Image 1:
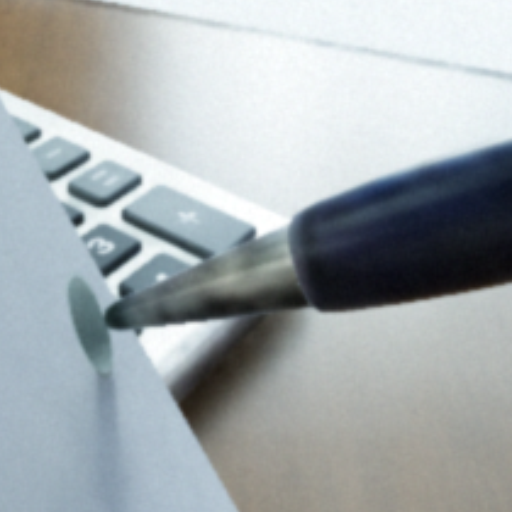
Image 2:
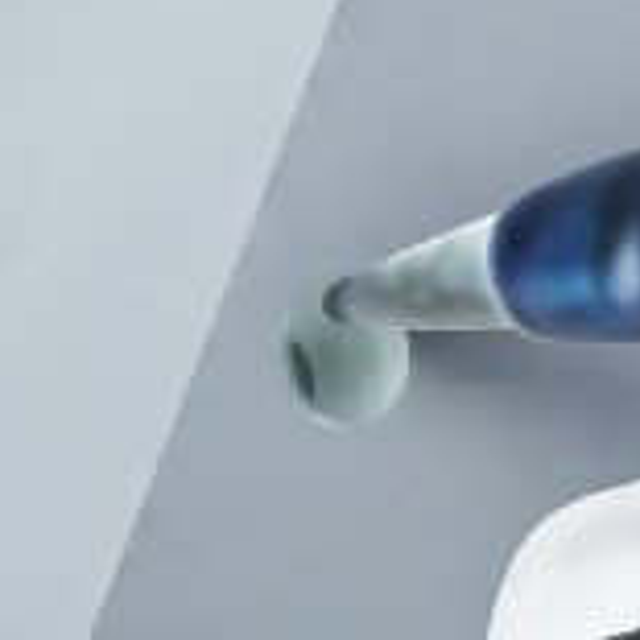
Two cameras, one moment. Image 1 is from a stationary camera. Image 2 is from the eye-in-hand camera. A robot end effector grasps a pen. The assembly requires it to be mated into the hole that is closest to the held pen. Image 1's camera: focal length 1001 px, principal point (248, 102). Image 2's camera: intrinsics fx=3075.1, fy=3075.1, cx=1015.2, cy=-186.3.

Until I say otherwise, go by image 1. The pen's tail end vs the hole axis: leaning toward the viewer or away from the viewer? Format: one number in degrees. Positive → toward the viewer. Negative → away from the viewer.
+8

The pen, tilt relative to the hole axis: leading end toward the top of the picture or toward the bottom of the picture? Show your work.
Leading end at (105, 319)
20 mm back along its center line: (342, 253)
If it were straight, that would be at (339, 231)
The difference has a component of 21.2 px toward the bottom of the picture
At about 13.2 px/mm, that's 21.2 / 13.2 = 1.6 mm
Its tail end leans asin(1.6 / 20) = 5° that way, so its leading end points toward the top of the picture
Answer: Up

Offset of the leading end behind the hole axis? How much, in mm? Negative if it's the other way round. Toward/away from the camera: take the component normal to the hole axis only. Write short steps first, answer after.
Image 1: leading end at (105, 319), hole at (90, 323)
Image 2: leading end at (328, 305), hole at (347, 353)
Let g be the gap along the axis, d the offset away from image 1's camera, and s the offset downward in image 1
s ≈ 0.1 mm
In image 1 it looks 1.2 mm out along the axis: 0.95 g + 0.3 d = 1.2
In image 2 it looks -2.8 mm across the axis (down is positive): -0.98 d - 0.21 s = -2.8
Solving: g = 0.4 mm, d = 2.8 mm
Answer: +2.8

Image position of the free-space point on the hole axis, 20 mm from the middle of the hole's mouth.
(332, 232)

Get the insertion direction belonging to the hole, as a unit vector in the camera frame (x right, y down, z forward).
[-0.93, 0.36, 0.09]

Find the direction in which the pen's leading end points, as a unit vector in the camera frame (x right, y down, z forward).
[-0.92, 0.30, 0.24]

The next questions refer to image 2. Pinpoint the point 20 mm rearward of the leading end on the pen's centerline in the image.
(581, 261)

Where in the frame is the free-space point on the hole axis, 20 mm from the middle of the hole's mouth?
(556, 277)

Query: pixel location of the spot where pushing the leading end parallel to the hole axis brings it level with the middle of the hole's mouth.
(324, 306)

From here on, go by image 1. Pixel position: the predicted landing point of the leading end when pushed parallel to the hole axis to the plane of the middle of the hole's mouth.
(101, 321)
